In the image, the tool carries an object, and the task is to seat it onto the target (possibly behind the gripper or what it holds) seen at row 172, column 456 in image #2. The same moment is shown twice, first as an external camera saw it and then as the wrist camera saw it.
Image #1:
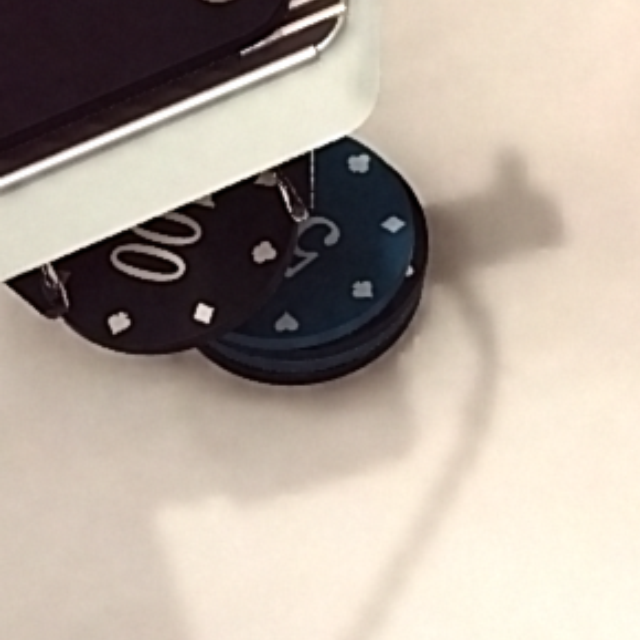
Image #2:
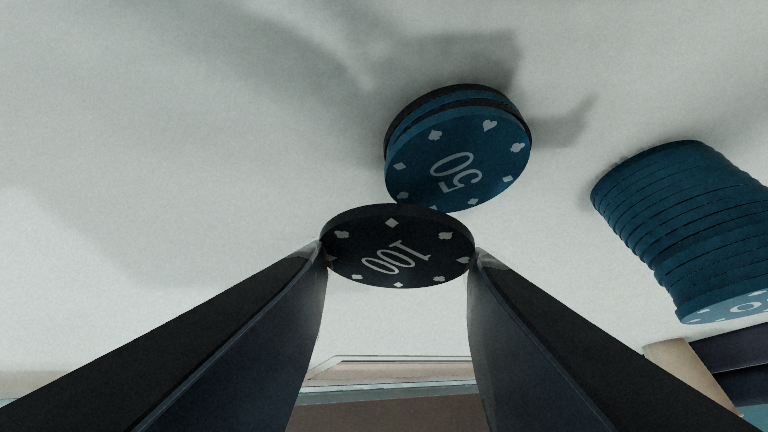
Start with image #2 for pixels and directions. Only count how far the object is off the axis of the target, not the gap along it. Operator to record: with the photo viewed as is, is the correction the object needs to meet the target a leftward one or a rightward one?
Rightward

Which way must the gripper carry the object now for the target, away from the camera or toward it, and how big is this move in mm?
Toward the camera, 2.2 mm.

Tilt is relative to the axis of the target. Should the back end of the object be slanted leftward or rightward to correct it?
It should be slanted rightward.

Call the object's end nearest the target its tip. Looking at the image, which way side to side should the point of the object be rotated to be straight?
Left

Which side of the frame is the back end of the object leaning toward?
Left

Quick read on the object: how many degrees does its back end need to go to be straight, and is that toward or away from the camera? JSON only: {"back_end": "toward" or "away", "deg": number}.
{"back_end": "away", "deg": 3}

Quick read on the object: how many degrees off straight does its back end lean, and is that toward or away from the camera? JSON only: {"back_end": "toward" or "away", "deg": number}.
{"back_end": "toward", "deg": 3}
